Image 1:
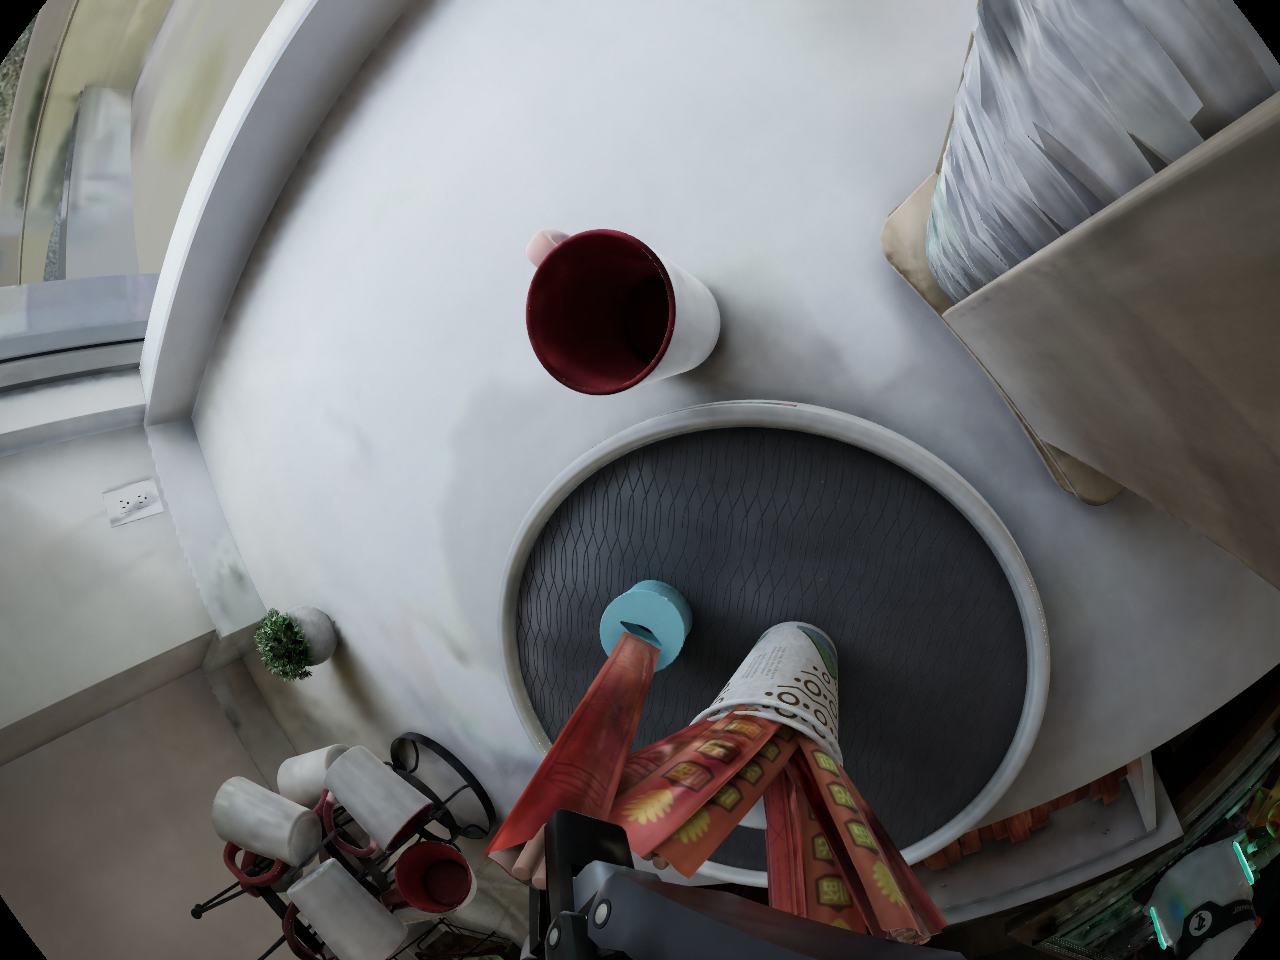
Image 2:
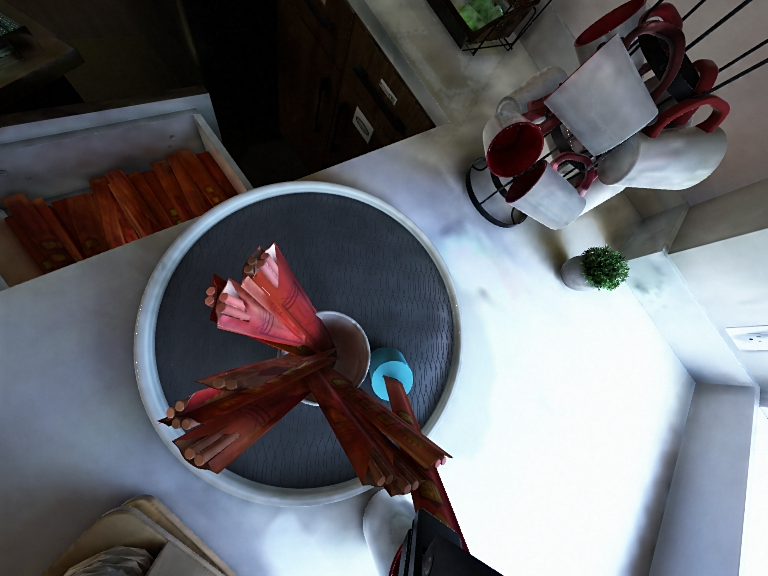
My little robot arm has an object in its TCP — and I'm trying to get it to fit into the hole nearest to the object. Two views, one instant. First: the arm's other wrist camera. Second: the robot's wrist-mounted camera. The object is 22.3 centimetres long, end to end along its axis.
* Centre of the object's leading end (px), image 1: (642, 640)
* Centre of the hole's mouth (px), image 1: (641, 632)
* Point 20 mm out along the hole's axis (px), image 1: (636, 638)
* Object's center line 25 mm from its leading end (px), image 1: (637, 651)
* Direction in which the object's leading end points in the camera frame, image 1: [0.12, 0.03, 0.99]
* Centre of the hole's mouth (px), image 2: (392, 380)
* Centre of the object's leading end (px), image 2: (391, 378)
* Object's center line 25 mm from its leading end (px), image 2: (394, 386)
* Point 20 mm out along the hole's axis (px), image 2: (395, 388)
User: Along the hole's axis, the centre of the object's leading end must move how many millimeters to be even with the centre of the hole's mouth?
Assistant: Can't tell exactly at this size: about 0 to 21 mm. A closer look would settle it.
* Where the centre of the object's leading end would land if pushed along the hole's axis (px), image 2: (391, 377)
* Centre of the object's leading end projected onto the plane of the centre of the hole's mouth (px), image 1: (643, 639)
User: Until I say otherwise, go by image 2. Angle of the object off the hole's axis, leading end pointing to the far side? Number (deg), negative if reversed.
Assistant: 5
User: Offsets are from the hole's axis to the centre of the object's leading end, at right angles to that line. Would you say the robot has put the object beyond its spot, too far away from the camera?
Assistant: No
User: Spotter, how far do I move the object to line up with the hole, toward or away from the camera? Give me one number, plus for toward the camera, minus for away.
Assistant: -4.7 mm
